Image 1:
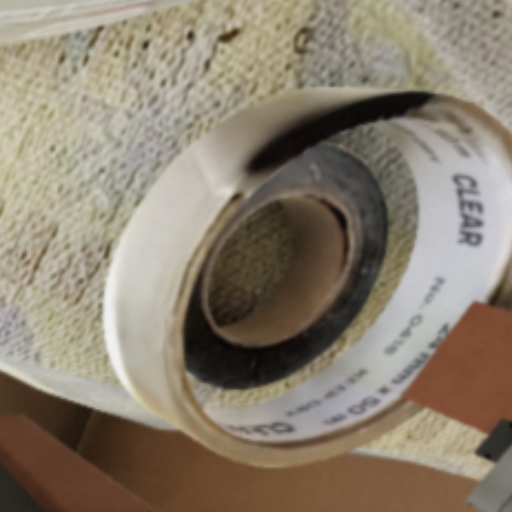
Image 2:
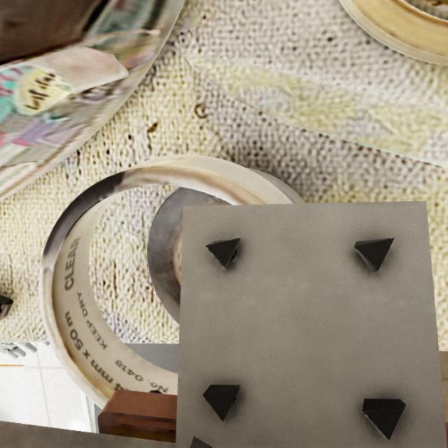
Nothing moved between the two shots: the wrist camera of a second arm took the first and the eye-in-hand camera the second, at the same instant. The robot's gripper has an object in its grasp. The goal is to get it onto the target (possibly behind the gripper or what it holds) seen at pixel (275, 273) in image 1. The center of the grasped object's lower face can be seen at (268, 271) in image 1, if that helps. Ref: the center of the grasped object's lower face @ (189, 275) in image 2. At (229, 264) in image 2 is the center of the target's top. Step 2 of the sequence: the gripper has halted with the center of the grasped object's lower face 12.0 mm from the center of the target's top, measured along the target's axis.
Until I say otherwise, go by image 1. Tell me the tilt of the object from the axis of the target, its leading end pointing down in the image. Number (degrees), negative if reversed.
-3.1
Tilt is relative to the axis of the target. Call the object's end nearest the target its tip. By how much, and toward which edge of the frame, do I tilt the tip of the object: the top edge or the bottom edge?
3.1° toward the bottom edge
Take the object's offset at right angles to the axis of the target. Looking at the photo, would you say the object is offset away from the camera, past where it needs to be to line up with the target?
No
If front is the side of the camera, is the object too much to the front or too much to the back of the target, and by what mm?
Too much to the front, 12.9 mm.
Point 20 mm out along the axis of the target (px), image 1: (330, 284)
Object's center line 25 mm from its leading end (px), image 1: (339, 291)
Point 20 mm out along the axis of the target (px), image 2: (218, 280)
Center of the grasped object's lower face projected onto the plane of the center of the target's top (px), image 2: (197, 266)
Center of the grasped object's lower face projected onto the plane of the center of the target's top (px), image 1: (237, 264)
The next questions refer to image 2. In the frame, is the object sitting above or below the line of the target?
Below
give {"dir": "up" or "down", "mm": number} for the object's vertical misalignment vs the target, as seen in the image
{"dir": "down", "mm": 2.2}
